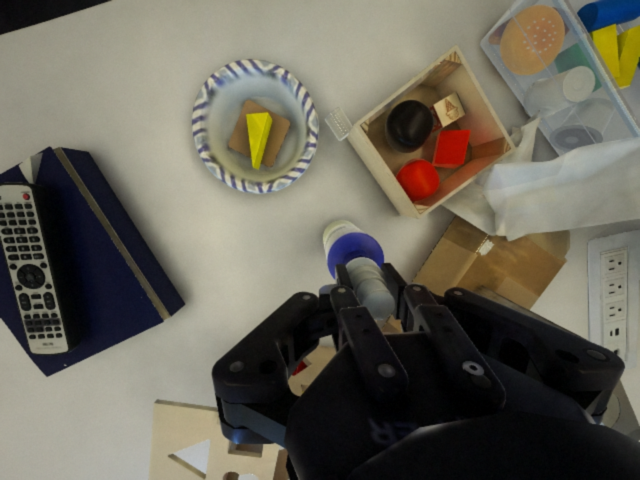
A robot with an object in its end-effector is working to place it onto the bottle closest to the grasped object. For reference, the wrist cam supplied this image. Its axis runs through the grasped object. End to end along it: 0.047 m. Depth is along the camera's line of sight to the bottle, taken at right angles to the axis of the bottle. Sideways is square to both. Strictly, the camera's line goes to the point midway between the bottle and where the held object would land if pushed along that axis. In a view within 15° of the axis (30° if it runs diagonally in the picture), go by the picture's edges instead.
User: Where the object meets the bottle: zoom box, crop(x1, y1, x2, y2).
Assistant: crop(320, 230, 420, 330)
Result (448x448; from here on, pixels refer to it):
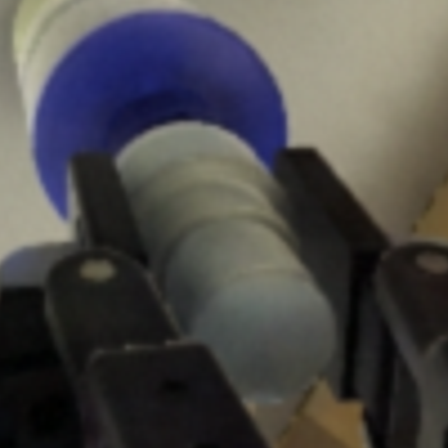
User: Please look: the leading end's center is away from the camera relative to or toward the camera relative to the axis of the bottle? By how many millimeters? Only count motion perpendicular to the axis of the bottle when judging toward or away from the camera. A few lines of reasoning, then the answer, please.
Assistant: Leading end at (184, 204), bottle at (176, 165)
Gap along the axis ≈ 21.9 mm
Pushed straight on, it lands at (161, 164)
Its miss has a component of 8.0 px toward the camera
Scale that way ≈ 5.31 px/mm
Offset = 8.0 / 5.31 = 1.5 mm
Final answer: toward, 1.5 mm
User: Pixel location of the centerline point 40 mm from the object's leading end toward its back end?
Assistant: (245, 308)
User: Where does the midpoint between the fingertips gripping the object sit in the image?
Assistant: (187, 204)
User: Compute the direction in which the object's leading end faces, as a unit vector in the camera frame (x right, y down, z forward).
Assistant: [-0.02, -0.18, 0.98]
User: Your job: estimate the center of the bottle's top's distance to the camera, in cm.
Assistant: 19.9 cm
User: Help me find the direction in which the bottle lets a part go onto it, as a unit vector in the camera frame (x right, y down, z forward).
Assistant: [-0.02, -0.18, 0.98]
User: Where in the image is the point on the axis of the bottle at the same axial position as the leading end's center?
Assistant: (201, 205)
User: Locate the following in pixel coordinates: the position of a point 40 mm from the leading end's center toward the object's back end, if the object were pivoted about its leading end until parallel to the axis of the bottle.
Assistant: (244, 310)
